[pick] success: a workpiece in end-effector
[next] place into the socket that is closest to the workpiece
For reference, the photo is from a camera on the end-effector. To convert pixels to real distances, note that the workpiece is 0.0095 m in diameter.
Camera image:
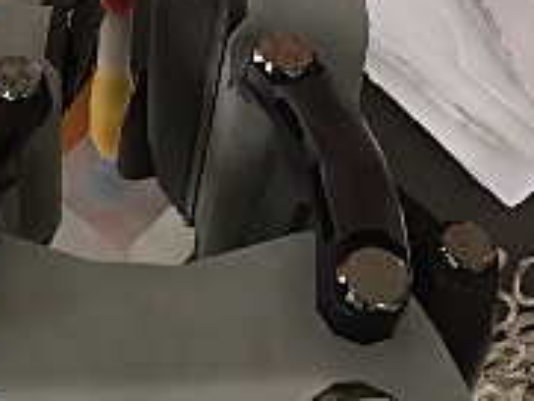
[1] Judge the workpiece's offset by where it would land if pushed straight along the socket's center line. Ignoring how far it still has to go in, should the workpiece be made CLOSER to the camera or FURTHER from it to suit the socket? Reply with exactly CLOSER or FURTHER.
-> CLOSER
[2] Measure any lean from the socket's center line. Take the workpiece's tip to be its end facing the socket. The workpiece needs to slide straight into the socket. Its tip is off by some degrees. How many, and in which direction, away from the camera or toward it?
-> 7.5 degrees, toward the camera.
